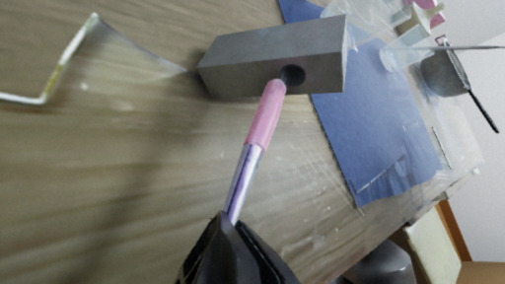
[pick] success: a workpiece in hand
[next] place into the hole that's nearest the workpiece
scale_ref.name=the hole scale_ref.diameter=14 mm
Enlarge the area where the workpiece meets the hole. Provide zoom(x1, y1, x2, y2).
zoom(230, 40, 330, 140)
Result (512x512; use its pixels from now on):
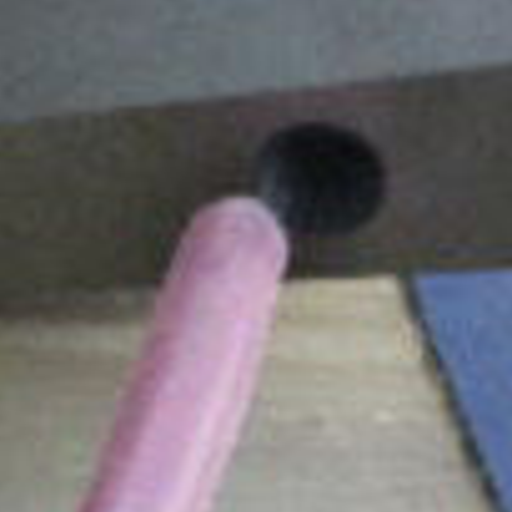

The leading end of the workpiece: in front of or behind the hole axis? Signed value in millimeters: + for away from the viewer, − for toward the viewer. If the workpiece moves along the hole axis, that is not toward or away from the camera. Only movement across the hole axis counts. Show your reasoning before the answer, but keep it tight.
Leading end at x=245, y=218, hole at x=318, y=181
Gap along the axis ≈ 5.4 mm
Pushed straight in, it lands at x=256, y=185
Its miss has a component of 21.3 px away from the viewer
Scale that way ≈ 7.85 px/mm
Offset = 21.3 / 7.85 = 2.7 mm
So: 2.7

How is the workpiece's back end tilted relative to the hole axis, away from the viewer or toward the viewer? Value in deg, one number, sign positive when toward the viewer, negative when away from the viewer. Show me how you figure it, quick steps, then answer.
If it were straight, the workpiece would be seen about 41° from end-on
It's seen about 42° from end-on
Its back end leans 42 - 41 = 1° away from the viewer, so its leading end points toward the viewer
So: -1

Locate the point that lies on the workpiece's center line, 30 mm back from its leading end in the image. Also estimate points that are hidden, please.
x=166, y=437

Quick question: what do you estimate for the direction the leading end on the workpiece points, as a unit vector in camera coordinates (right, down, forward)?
[0.29, -0.78, 0.55]

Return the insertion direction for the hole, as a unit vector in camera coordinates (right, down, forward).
[0.27, -0.77, 0.57]

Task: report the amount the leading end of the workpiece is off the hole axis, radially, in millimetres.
6.6 mm
